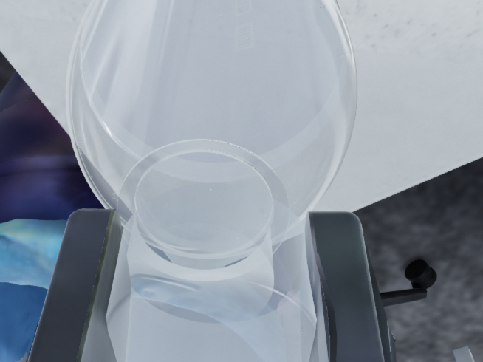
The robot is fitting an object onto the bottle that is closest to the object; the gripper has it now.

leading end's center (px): (214, 259)
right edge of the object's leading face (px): (311, 265)
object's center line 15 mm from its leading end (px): (211, 336)
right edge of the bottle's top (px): (289, 224)
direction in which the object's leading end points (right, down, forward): [0.06, -0.66, 0.75]
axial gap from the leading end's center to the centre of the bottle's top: 23 mm
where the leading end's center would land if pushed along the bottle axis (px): (217, 174)
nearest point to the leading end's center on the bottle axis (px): (196, 306)
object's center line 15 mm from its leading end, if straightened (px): (211, 332)
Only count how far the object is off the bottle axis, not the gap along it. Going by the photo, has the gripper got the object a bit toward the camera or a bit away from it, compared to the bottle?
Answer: A bit toward the camera, 10 mm.
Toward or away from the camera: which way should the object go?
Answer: Away from the camera
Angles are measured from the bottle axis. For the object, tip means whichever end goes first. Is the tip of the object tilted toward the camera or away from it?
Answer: toward
